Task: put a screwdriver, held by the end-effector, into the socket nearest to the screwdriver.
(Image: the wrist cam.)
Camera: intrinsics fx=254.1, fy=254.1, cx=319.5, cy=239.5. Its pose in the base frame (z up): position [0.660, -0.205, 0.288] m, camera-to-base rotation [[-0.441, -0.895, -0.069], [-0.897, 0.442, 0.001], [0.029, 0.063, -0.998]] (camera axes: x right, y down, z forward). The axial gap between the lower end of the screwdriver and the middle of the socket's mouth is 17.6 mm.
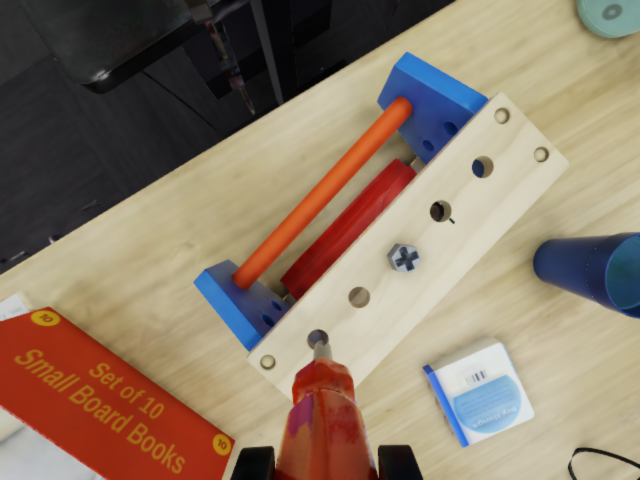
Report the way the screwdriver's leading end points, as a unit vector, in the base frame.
[-0.12, 0.03, -0.99]
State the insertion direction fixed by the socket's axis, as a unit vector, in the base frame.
[0.00, 0.00, -1.00]
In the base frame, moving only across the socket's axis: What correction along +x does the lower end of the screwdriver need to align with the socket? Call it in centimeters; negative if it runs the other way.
-0.45
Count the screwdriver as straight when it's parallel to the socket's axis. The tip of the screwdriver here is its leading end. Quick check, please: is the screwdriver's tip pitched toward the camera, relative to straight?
No
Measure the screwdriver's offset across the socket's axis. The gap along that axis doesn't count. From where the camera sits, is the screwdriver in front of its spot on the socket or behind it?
in front
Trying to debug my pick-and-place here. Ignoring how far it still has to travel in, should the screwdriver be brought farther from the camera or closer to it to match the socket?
Farther
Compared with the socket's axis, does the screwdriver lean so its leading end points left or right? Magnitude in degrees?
Right, 1°
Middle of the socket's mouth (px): [318, 340]
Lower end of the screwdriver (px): [322, 343]
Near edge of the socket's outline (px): [317, 329]
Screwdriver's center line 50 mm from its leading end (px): [323, 384]
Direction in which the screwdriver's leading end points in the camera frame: [0.00, 0.06, 1.00]
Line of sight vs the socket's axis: 25°
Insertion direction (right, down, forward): [-0.03, -0.06, 1.00]
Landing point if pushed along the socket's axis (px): [321, 331]
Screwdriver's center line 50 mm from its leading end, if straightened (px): [327, 399]
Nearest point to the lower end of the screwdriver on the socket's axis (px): [318, 353]
